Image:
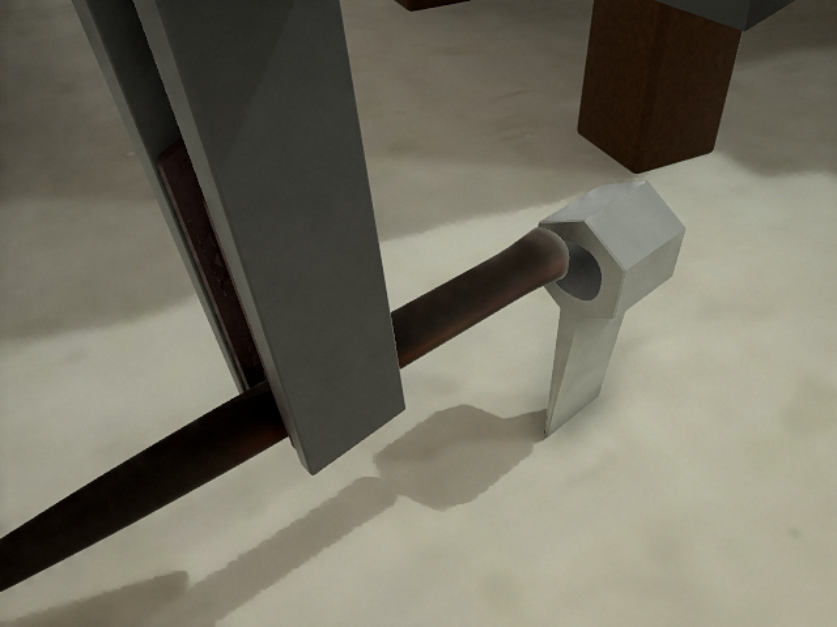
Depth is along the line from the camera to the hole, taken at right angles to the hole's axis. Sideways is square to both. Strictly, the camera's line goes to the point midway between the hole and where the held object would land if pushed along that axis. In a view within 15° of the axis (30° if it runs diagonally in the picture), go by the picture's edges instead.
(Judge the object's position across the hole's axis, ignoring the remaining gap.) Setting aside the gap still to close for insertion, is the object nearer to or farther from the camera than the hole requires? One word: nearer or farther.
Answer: nearer
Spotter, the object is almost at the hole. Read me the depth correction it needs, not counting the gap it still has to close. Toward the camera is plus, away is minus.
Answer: -3.4 mm
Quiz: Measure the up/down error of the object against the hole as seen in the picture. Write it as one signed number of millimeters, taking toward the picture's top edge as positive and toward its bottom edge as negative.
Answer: +6.2 mm
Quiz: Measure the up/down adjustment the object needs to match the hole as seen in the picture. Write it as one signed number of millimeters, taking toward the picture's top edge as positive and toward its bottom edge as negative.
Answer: -6.2 mm
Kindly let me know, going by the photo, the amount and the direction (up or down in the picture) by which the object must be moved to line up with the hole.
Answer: Down, 6.2 mm
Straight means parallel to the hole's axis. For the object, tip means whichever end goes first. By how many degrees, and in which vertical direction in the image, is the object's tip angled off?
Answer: 2° down
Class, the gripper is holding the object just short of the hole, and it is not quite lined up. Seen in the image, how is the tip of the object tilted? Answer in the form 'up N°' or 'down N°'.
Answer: down 2°
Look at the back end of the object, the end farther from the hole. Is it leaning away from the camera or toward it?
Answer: Away
